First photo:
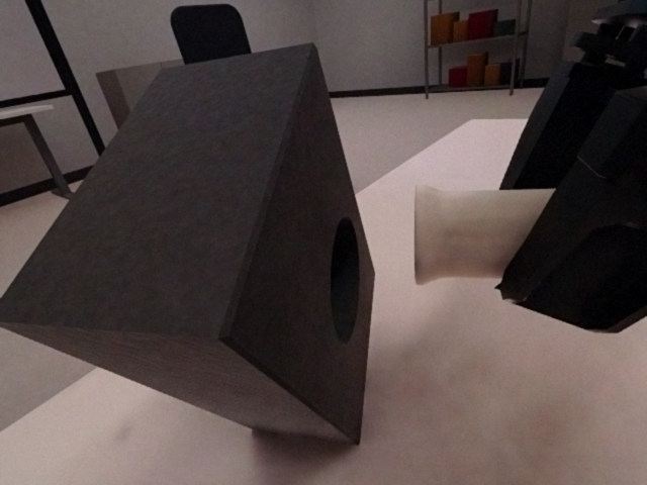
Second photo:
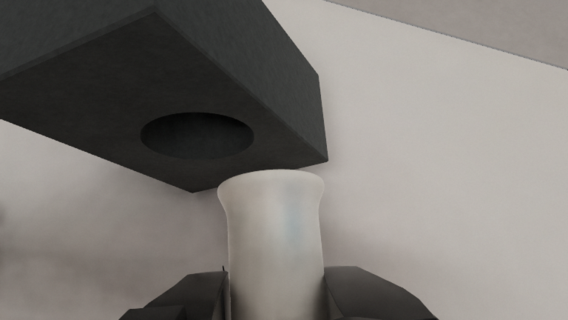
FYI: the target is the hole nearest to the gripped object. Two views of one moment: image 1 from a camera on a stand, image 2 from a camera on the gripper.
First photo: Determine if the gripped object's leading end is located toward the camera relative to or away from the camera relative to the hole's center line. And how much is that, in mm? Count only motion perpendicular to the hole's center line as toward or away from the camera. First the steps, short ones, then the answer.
The first photo: leading end at [415, 234], hole at [347, 279]
The second photo: leading end at [270, 186], hole at [198, 138]
Let g be the gap along the axis, d the offset away from the first photo's camera, and s the offset downward in the first photo
s ≈ -12.5 mm
In the first photo it looks 19.9 mm out along the axis: 0.97 g + 0.22 d + 0.01 s = 19.9
In the second photo it looks 19.8 mm across the axis (right is positive): 0.93 d - 0.36 s = 19.8
Solving: g = 16.9 mm, d = 16.5 mm
=> Away, 16.5 mm
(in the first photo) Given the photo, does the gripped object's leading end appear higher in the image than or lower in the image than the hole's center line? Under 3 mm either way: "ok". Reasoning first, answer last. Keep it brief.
Leading end at [415, 234], hole at [347, 279]
Gap along the axis ≈ 16.8 mm
Pushed straight in, it lands at [359, 235]
Its miss has a component of 43.8 px up in the image
Scale that way ≈ 3.51 px/mm
Offset = 43.8 / 3.51 = 12.5 mm
=> Higher
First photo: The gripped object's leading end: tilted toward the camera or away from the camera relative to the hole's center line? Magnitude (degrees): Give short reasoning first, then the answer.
If it were straight, the gripped object would be seen about 88° from end-on
It's seen about 88° from end-on
Its rear end leans 88 - 88 = 0°
=> 0 deg
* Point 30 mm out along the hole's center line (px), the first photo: [469, 282]
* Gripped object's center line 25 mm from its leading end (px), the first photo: [509, 234]
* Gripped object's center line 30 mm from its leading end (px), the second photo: [278, 298]
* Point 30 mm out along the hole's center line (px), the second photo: [198, 239]
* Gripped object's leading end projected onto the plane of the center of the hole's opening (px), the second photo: [267, 131]
